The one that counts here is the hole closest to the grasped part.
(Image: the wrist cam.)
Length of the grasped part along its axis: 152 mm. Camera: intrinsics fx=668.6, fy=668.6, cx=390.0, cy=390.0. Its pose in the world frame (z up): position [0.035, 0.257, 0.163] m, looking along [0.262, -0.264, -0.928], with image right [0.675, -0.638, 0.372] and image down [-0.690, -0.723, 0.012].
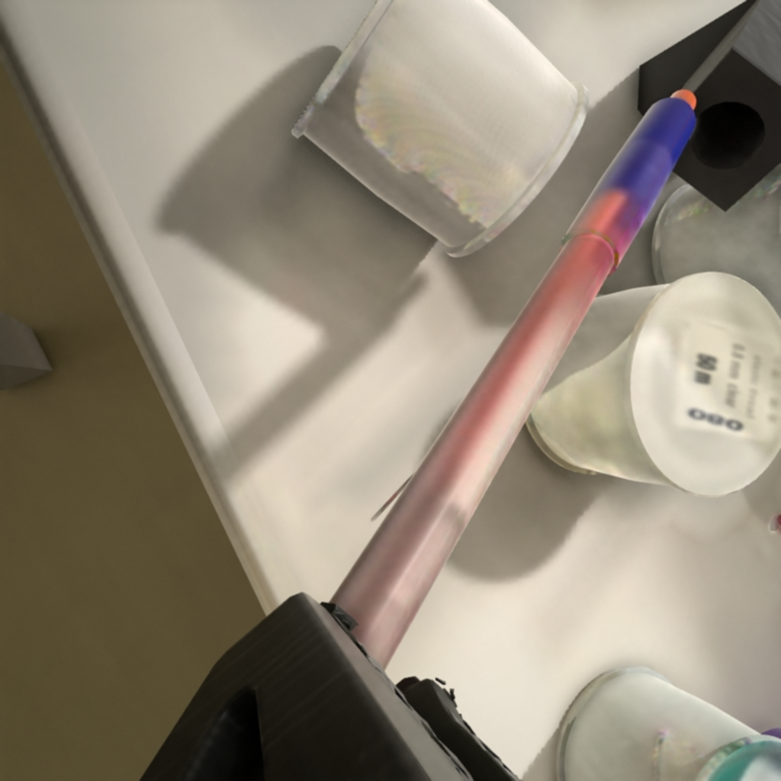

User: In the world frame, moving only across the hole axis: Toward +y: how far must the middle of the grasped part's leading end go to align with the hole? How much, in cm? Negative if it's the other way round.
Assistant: -1.4
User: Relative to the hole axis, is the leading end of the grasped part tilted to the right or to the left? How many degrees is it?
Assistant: 0 degrees
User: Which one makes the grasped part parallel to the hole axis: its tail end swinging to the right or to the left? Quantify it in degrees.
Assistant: 0 degrees
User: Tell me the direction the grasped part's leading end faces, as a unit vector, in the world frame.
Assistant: [0.93, 0.00, -0.36]
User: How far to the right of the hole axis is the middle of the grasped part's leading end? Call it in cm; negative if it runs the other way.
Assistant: -1.2
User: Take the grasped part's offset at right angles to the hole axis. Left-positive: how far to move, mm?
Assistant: -12 mm
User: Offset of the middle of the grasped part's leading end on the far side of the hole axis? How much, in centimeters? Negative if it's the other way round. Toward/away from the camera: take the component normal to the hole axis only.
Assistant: -0.8
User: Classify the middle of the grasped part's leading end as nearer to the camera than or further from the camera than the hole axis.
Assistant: Nearer
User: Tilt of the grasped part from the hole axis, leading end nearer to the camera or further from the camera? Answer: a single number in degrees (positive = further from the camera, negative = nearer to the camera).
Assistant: 1
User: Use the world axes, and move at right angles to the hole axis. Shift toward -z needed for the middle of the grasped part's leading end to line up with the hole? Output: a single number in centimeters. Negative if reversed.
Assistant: 0.0
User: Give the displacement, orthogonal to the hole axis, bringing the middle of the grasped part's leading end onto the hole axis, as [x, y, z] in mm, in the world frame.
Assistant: [-0.1, -14.2, -0.1]
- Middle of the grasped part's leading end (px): [683, 100]
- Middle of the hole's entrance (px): [725, 136]
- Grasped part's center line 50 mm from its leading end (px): [613, 215]
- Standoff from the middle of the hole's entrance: 0.9 cm
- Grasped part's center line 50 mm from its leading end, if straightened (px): [611, 217]
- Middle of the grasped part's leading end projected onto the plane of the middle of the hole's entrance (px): [694, 83]
